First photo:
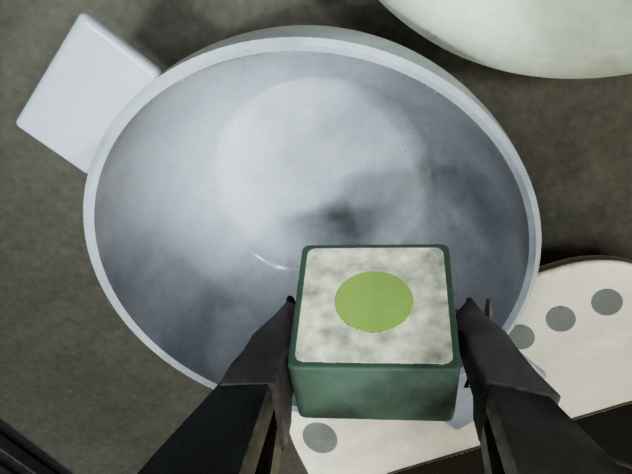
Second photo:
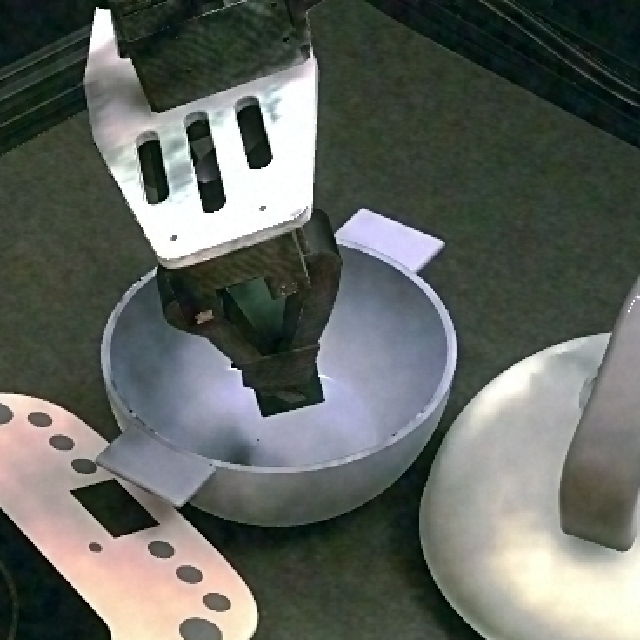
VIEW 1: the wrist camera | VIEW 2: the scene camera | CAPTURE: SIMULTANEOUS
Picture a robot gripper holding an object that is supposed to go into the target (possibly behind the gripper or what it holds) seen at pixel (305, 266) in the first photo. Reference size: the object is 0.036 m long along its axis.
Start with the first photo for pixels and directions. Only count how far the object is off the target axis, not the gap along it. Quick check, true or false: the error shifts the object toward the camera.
True

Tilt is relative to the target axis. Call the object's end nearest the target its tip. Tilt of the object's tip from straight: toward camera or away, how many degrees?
Toward, 11°

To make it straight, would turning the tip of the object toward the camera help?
No

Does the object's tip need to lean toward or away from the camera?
It needs to lean away from the camera.

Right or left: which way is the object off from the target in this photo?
It's off to the right.

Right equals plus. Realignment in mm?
-19 mm

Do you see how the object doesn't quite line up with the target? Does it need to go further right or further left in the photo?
It needs to go further left.
